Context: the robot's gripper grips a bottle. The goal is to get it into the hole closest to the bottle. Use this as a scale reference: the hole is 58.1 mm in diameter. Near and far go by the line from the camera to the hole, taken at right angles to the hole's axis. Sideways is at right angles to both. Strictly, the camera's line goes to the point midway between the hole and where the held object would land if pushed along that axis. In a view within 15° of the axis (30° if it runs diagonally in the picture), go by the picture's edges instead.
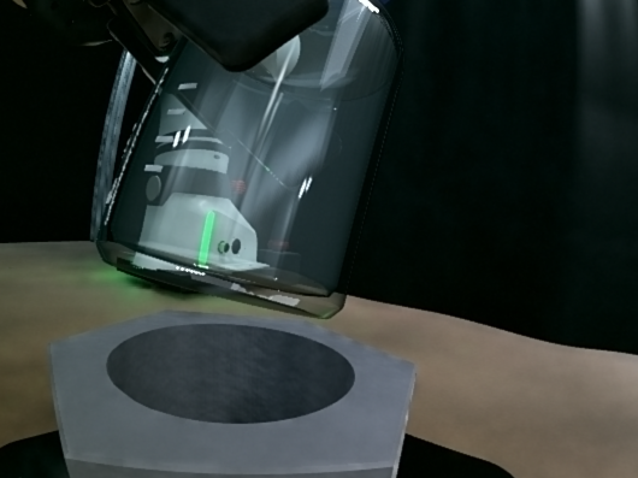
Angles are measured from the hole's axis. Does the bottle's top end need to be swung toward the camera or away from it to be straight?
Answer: The top end needs to be swung toward the camera.
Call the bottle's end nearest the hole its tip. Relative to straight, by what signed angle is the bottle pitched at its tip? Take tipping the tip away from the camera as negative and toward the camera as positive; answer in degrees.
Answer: +10°
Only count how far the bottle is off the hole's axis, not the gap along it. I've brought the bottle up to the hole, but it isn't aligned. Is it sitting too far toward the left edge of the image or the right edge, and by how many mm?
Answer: The left edge, 4 mm
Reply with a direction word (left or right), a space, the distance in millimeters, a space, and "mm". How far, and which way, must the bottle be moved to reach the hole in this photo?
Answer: right 4 mm
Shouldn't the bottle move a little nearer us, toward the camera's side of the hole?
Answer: No
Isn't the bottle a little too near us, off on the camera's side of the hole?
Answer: Yes
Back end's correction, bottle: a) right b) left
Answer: b
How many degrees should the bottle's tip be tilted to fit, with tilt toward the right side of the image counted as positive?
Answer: 10°
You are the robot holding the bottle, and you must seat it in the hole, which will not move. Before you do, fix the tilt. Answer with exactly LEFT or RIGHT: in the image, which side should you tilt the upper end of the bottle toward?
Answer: LEFT
